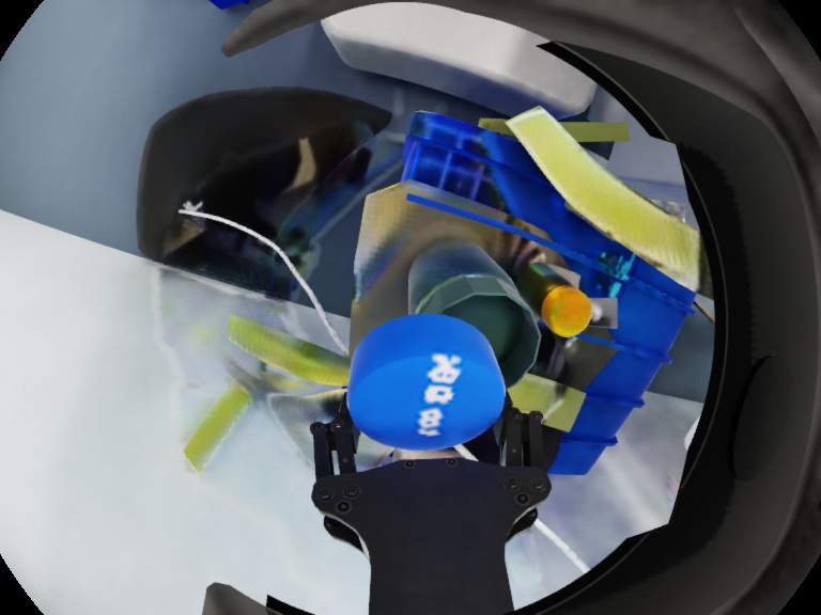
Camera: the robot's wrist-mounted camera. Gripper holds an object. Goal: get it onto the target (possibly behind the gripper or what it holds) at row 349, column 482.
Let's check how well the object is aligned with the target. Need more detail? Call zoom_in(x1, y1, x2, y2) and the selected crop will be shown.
zoom_in(310, 220, 670, 580)
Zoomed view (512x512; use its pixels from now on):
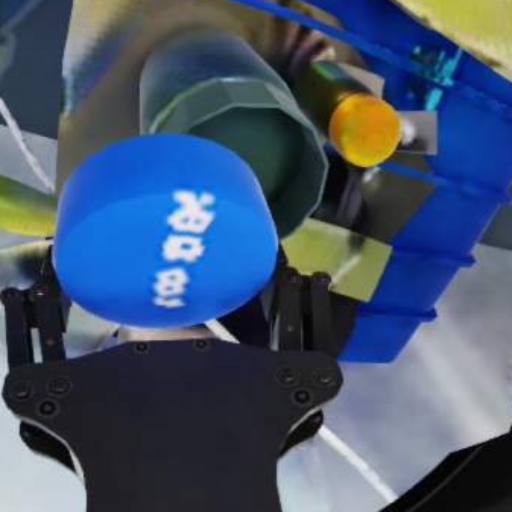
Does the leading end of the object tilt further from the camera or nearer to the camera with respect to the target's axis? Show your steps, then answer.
If it were straight, the object would be seen about 34° from end-on
It's seen about 45° from end-on
Its back end leans 45 - 34 = 11° further from the camera, so its leading end points nearer to the camera
=> nearer
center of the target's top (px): x=245, y=184
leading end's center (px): x=161, y=215
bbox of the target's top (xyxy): [158, 102, 327, 253]
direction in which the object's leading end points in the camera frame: [-0.03, -0.56, 0.83]
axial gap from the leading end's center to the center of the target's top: 9.1 mm
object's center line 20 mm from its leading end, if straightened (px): x=163, y=249
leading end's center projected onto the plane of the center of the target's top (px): x=159, y=201
